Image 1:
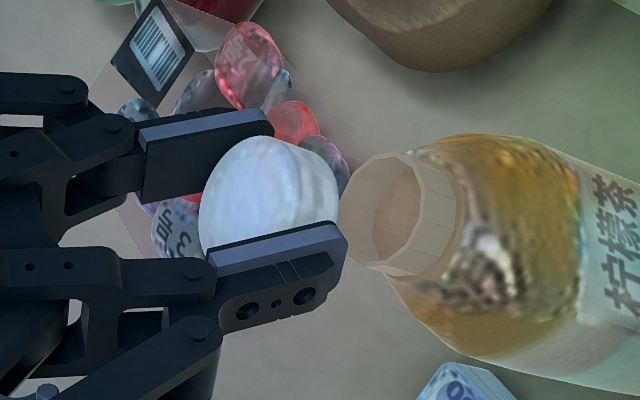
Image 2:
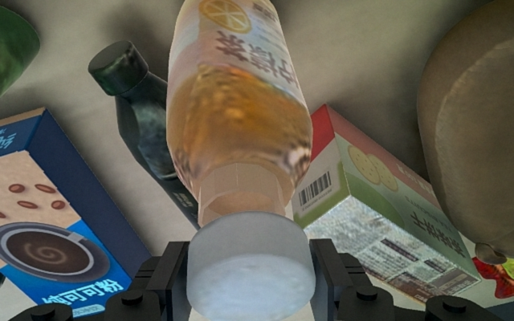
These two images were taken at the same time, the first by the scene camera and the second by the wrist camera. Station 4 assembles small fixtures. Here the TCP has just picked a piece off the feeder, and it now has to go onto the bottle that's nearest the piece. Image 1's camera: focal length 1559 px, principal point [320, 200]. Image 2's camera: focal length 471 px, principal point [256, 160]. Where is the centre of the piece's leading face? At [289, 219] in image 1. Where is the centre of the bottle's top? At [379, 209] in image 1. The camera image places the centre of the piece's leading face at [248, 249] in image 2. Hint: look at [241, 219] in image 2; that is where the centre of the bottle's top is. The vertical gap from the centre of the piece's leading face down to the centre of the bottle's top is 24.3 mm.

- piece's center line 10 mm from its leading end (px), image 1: [262, 210]
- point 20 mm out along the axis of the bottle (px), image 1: [329, 193]
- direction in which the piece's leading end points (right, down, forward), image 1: [0.70, 0.23, 0.67]
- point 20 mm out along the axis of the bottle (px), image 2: [244, 262]
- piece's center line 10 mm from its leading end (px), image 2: [250, 275]
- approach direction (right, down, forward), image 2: [-0.06, -0.66, 0.75]
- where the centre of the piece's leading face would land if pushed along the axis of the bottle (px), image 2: [245, 195]
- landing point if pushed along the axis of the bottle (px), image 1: [350, 237]
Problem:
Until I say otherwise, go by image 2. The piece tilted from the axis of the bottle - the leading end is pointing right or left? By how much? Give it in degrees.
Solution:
left, 1°
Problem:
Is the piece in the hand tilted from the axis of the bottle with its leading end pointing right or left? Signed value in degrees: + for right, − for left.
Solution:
-1
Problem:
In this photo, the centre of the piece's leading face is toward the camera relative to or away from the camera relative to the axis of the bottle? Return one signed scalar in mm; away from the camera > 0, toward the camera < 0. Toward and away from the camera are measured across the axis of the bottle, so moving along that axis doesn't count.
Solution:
-12.6
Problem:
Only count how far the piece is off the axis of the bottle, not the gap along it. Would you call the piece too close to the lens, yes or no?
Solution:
Yes
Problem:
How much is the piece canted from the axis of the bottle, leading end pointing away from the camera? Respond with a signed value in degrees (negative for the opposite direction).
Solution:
0
